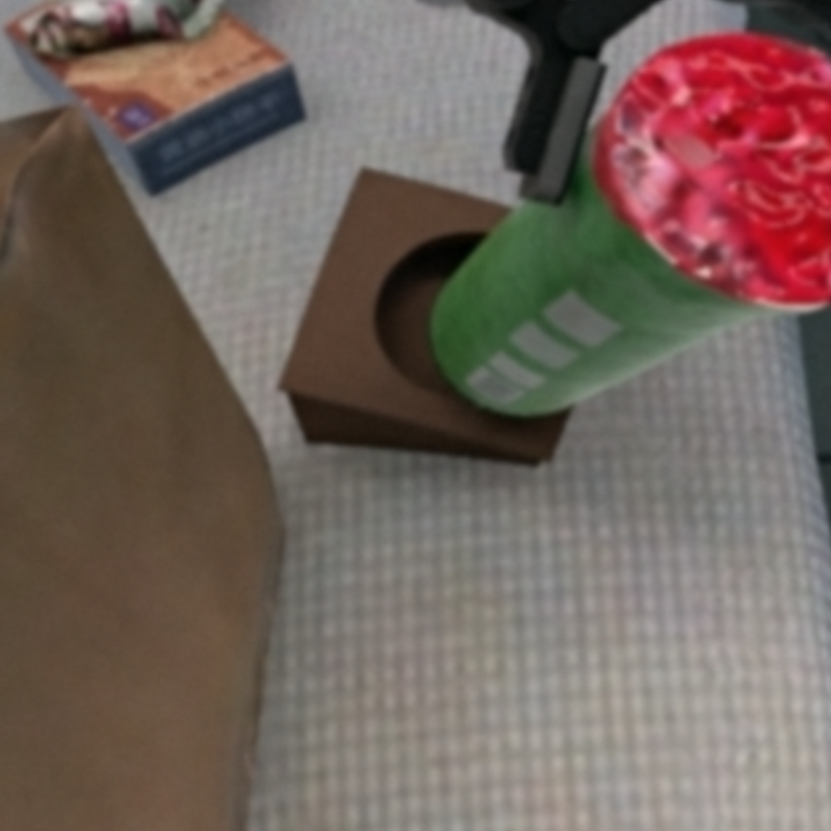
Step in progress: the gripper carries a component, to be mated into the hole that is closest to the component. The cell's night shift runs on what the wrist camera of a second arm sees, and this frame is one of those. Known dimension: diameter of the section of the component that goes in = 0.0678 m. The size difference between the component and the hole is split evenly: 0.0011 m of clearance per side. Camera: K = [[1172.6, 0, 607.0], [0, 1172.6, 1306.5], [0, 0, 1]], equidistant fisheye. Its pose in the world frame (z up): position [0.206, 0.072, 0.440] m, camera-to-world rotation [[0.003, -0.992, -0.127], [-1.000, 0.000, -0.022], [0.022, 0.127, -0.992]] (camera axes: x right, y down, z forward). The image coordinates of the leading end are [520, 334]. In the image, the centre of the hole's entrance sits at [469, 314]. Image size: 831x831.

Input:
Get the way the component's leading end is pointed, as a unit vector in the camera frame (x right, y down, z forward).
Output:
[-0.31, -0.55, 0.78]
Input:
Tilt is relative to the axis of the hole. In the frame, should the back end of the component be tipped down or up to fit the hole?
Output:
down
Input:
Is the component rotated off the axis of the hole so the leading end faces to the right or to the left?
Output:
Left
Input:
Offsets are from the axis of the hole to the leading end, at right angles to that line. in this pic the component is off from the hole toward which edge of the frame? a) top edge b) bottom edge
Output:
b
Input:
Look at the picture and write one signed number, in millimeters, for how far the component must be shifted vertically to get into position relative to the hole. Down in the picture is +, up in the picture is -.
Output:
-10.0 mm
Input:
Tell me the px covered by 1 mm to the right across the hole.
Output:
2.7
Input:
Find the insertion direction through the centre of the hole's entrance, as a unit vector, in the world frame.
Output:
[0.58, 0.16, -0.80]
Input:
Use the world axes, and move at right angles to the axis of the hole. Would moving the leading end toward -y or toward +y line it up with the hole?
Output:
+y
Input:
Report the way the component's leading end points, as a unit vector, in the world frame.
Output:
[0.44, 0.29, -0.85]
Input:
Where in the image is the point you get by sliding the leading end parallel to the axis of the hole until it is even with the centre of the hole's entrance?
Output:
[516, 337]
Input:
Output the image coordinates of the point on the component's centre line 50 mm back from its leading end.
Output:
[559, 305]
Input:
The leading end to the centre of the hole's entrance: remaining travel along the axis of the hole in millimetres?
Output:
Can't tell exactly from nearly end-on: about 1 to 51 mm. A look from the side would settle it.
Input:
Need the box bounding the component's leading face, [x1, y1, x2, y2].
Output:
[427, 255, 609, 416]
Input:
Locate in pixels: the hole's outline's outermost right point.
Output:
[565, 312]
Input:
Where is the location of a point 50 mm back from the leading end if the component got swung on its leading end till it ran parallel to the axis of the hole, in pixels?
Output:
[537, 323]
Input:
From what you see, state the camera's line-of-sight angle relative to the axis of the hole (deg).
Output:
6.8°
